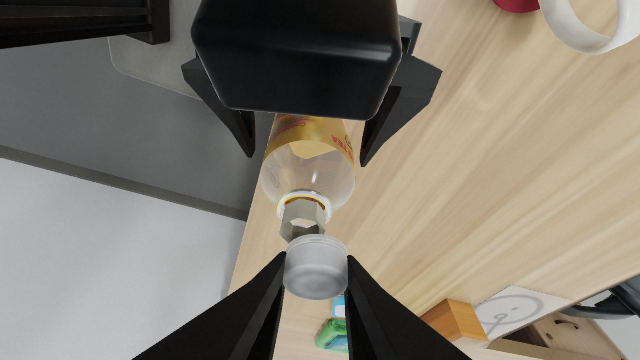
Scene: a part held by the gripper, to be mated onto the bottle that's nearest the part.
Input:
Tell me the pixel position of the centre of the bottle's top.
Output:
[301, 232]
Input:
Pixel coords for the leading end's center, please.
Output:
[316, 253]
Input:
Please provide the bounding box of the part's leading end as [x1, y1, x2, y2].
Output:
[286, 233, 347, 270]
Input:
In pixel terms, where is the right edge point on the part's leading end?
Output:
[347, 256]
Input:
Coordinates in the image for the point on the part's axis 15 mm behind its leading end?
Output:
[315, 283]
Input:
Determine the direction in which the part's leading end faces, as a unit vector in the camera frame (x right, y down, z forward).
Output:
[0.03, -0.60, 0.80]
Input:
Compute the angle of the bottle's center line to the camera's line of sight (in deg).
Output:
50 degrees
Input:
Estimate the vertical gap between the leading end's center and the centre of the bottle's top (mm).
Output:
9.2 mm
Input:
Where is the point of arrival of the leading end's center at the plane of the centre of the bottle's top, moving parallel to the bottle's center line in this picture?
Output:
[317, 238]
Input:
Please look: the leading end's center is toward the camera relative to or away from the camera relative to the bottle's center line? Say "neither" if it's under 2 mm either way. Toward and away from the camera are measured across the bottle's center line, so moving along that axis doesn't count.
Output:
Away
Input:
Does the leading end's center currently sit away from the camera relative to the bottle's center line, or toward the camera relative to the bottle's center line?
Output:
Away
